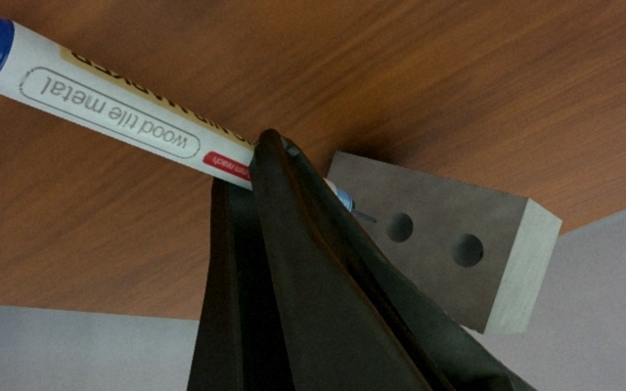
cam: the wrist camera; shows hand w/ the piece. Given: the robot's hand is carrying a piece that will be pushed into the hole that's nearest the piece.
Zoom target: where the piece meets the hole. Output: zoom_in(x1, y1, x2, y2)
zoom_in(340, 190, 440, 290)
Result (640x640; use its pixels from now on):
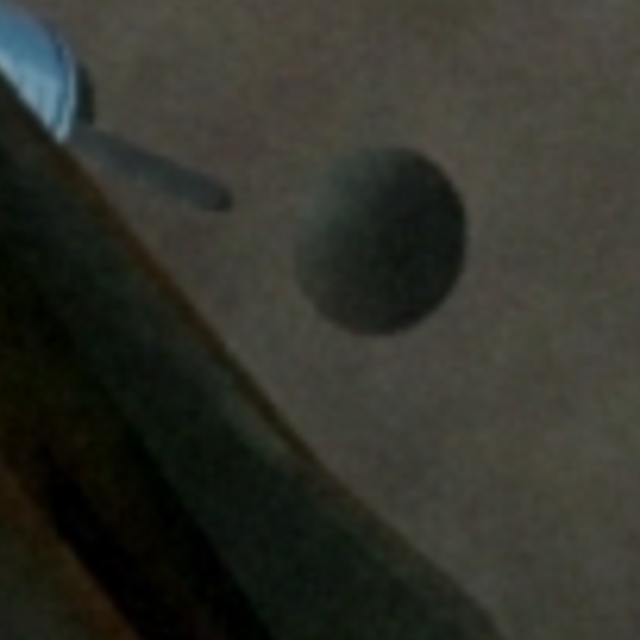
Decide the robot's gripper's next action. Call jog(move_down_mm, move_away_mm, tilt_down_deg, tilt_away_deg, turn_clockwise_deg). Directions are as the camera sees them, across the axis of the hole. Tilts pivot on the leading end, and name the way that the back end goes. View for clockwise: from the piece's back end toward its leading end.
jog(-0.4, -0.5, 4, 1, 0)
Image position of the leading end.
(226, 202)
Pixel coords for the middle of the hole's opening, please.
(378, 240)
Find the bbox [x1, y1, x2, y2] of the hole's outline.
[292, 145, 467, 336]
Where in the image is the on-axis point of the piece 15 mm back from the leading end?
(84, 140)
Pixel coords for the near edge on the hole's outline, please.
(463, 265)
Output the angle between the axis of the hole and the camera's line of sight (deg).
29 degrees
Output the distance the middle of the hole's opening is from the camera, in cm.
18.4 cm
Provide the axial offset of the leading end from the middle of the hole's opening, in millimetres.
16 mm
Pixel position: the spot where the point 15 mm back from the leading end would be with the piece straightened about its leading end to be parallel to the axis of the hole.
(72, 158)
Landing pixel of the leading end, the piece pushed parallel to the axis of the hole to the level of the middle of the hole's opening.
(369, 244)
